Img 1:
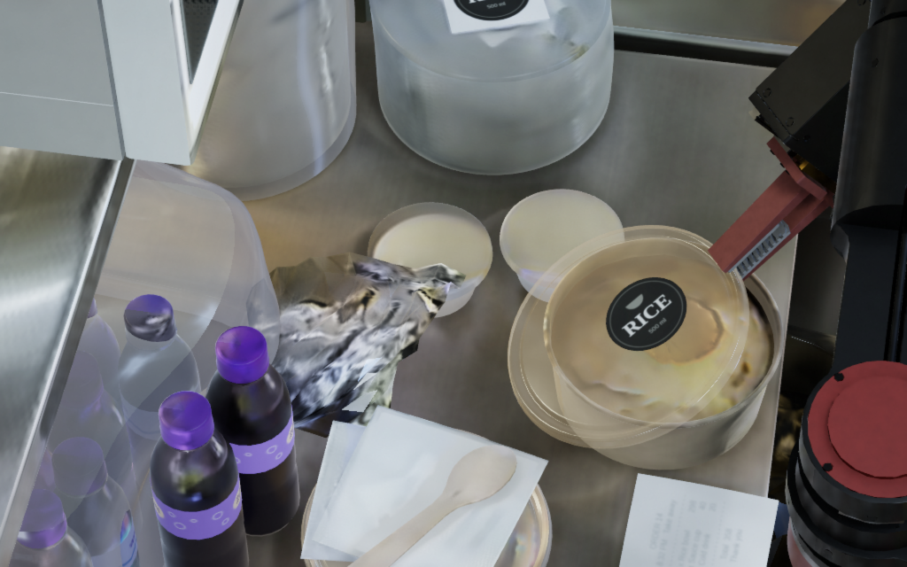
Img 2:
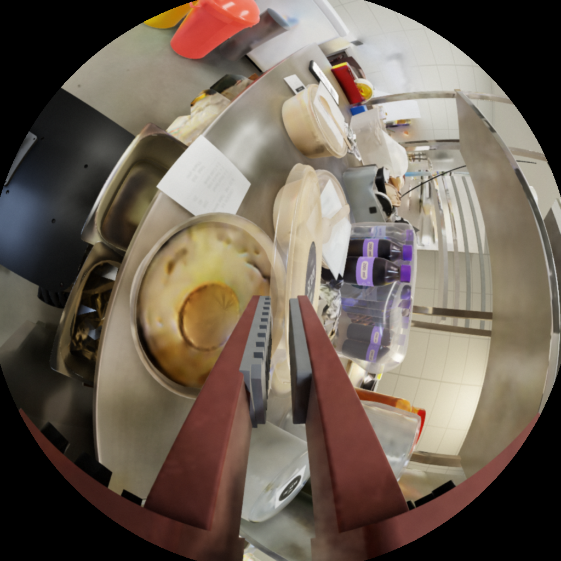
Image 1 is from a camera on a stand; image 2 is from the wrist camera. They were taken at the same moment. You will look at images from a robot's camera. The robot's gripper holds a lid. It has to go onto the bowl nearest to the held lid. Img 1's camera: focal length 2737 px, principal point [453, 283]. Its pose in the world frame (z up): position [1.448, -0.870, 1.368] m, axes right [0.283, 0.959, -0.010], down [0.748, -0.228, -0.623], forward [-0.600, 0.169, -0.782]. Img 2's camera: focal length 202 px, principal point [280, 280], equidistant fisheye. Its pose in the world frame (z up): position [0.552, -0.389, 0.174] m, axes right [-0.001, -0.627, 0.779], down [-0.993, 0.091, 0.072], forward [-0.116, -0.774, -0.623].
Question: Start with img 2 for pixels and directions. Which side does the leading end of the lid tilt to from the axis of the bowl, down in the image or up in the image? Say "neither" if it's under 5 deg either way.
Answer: neither
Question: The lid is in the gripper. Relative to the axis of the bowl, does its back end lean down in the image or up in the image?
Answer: up
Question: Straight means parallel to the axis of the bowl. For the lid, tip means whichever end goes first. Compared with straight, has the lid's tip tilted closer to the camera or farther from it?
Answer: Closer to the camera.
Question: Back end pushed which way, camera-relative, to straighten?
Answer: Toward the camera.
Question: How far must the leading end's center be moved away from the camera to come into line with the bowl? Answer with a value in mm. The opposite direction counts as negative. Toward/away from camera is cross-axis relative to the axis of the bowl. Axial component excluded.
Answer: -26.4
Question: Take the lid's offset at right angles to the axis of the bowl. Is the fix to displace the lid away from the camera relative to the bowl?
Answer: No
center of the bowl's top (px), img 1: [663, 328]
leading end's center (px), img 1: [627, 335]
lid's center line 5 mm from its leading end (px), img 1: [624, 331]
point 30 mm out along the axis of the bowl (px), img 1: [665, 298]
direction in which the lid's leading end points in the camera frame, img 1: [0.39, 0.52, 0.76]
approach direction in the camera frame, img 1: [0.01, 0.62, 0.78]
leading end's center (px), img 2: [304, 274]
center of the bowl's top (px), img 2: [230, 312]
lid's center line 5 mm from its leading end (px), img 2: [311, 275]
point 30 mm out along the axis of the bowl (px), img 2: [259, 321]
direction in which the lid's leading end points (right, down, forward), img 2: [-0.96, -0.08, 0.27]
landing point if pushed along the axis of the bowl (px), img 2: [262, 271]
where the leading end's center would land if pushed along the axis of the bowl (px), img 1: [624, 377]
